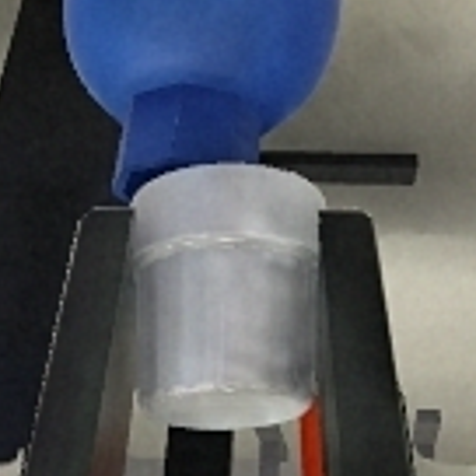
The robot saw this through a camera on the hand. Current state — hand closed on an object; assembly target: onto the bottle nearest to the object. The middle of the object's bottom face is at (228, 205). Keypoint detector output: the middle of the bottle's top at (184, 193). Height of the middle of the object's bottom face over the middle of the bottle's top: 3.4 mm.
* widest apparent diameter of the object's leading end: 194 px
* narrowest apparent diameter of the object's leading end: 82 px
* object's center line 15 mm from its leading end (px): (226, 329)
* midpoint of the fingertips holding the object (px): (229, 255)
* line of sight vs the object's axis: 66°
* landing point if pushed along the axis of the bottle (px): (230, 180)
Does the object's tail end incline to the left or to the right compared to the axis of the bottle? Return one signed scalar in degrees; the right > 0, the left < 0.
3
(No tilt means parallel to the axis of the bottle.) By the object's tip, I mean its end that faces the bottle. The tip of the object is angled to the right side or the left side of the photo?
It is angled to the left side.
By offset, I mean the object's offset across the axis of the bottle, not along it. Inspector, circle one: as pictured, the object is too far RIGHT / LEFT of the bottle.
Right
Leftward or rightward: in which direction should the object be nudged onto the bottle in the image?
Leftward
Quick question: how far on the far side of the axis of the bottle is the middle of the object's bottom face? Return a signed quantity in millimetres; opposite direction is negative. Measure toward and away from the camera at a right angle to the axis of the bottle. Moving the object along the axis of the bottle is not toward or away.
-5
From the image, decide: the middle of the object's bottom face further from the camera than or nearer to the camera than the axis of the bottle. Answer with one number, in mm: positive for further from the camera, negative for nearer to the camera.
-5
